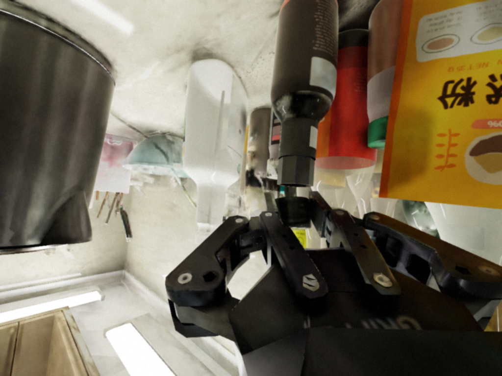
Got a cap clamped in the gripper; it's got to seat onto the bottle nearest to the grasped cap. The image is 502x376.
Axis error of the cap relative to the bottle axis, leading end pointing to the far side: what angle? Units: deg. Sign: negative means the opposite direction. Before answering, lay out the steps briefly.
If it were straight, the cap would be seen about 88° from end-on
It's seen about 79° from end-on
Its tail end leans 88 - 79 = 9° to the near side, so its leading end points to the far side
Answer: +9

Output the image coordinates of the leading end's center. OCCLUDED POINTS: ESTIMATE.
x=289, y=200

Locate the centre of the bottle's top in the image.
x=294, y=185

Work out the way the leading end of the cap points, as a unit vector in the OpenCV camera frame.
[-0.03, -0.96, 0.27]

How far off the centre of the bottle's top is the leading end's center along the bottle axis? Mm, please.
12.5 mm
